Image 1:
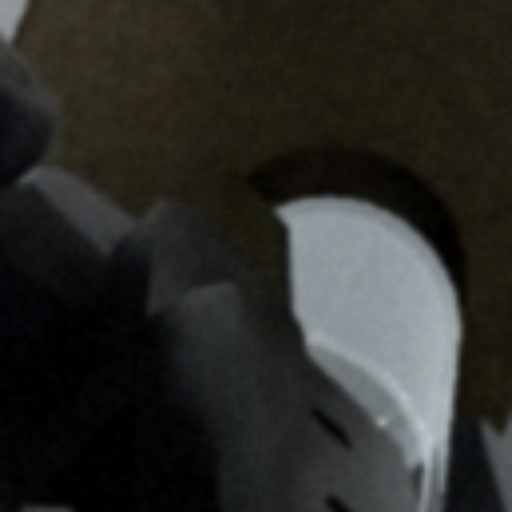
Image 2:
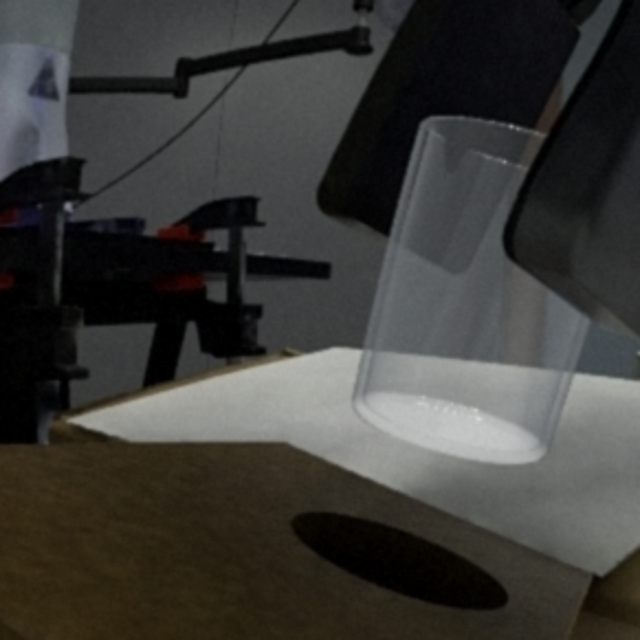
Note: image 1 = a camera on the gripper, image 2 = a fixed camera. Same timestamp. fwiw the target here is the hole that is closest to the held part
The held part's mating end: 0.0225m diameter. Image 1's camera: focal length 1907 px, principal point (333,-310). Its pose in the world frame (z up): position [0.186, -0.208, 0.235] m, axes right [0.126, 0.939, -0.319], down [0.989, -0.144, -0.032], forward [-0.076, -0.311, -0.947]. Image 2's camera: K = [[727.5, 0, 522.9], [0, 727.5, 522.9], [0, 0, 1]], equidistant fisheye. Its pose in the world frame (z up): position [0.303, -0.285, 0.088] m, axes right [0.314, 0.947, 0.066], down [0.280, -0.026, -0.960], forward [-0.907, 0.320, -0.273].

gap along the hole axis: 15 mm
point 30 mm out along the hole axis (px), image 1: (333,370)

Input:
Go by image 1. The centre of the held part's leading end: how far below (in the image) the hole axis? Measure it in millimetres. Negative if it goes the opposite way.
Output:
0
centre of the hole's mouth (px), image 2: (401,557)
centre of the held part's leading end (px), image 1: (333,318)

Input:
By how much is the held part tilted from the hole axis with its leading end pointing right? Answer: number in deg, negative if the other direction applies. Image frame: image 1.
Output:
+7.2

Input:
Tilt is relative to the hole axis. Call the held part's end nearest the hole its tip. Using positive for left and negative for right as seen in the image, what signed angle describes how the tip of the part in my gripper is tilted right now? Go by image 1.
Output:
-7.2°
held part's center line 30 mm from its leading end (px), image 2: (525,161)
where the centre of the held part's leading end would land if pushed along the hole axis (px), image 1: (332,278)
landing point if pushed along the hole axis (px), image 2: (401,556)
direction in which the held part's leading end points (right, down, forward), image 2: [-0.28, 0.91, 0.31]
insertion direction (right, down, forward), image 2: [-0.37, 0.92, 0.15]

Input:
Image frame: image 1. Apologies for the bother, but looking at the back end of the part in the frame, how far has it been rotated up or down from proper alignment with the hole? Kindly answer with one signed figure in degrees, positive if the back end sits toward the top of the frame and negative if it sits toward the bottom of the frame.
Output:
-7.4°
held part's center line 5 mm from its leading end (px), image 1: (326,340)
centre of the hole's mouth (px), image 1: (332,282)
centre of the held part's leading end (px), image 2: (448,431)

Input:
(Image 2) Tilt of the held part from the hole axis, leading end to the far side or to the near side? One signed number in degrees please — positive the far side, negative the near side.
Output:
+8.4
